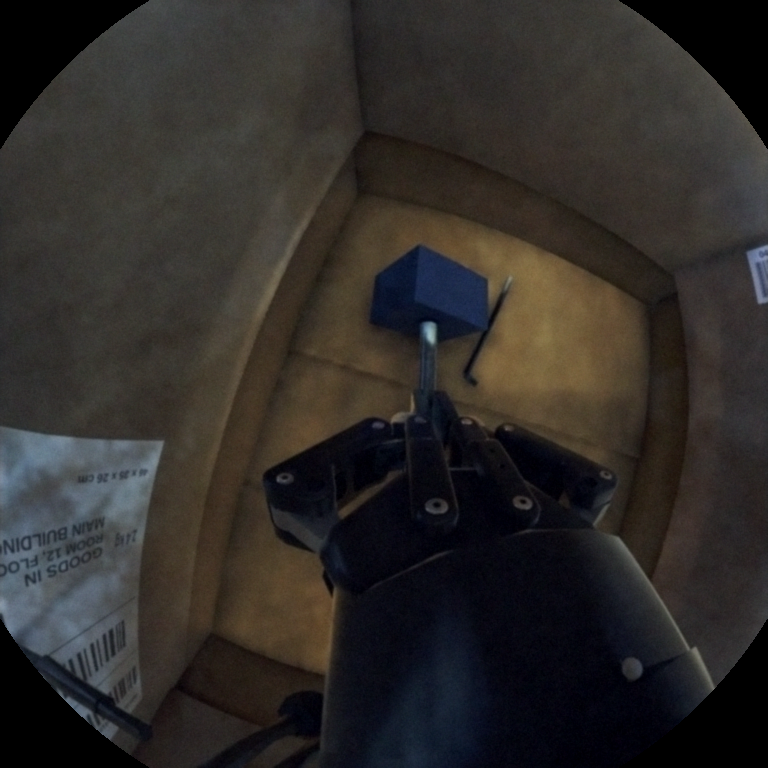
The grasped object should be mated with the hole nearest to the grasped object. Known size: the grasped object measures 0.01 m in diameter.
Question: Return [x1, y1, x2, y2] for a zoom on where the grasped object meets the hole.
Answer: [380, 300, 480, 400]
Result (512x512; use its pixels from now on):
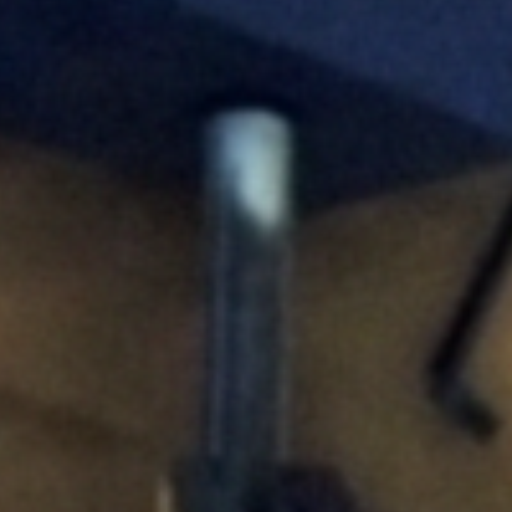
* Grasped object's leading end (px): (248, 124)
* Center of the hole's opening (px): (250, 111)
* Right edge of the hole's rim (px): (307, 116)
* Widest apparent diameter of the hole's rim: 115 px
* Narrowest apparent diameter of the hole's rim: 40 px
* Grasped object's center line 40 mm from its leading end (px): (241, 456)
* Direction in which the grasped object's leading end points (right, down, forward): [0.05, -0.99, 0.16]
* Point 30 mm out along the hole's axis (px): (230, 352)
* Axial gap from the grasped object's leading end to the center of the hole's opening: 2.4 mm
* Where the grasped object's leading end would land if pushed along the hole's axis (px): (249, 106)
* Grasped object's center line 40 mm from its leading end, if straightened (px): (219, 454)
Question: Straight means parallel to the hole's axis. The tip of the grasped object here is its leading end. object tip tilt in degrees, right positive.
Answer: -4
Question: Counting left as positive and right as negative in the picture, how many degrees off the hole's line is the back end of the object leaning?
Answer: -4°
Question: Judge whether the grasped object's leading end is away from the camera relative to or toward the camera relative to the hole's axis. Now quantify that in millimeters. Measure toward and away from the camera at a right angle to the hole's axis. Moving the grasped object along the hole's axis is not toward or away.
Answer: Toward, 1.8 mm
